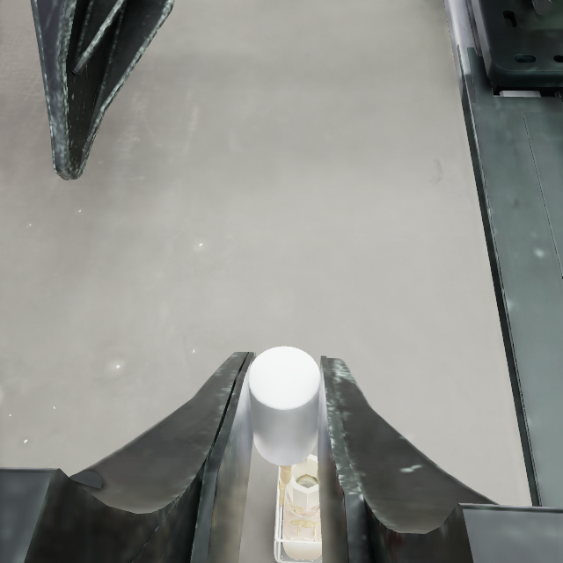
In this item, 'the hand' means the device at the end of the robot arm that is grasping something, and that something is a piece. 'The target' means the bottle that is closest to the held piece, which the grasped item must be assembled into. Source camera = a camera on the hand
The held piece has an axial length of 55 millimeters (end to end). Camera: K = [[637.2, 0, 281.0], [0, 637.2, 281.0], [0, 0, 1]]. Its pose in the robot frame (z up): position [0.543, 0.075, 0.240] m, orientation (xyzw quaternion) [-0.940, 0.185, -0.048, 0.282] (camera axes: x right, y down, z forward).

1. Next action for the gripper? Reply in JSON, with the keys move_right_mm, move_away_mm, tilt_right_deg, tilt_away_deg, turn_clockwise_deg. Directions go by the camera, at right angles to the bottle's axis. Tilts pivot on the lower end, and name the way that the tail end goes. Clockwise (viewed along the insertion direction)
{"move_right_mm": 5.8, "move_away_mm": 2.4, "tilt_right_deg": 0, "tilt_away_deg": -6, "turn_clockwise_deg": 0}
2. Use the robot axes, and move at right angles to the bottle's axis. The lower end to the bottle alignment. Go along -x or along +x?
+x
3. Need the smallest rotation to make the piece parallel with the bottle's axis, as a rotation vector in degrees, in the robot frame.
[5, -2, 0]
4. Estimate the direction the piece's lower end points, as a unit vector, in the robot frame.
[-0.04, -0.09, -1.00]
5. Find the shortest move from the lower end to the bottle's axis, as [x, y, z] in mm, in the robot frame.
[6.2, -0.2, 0.0]
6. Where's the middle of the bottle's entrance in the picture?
(307, 473)
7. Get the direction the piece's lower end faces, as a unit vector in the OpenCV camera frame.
[0.01, 0.63, 0.78]
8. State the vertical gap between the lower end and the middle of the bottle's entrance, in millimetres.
1.3
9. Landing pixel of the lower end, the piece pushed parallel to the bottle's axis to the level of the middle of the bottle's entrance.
(286, 481)
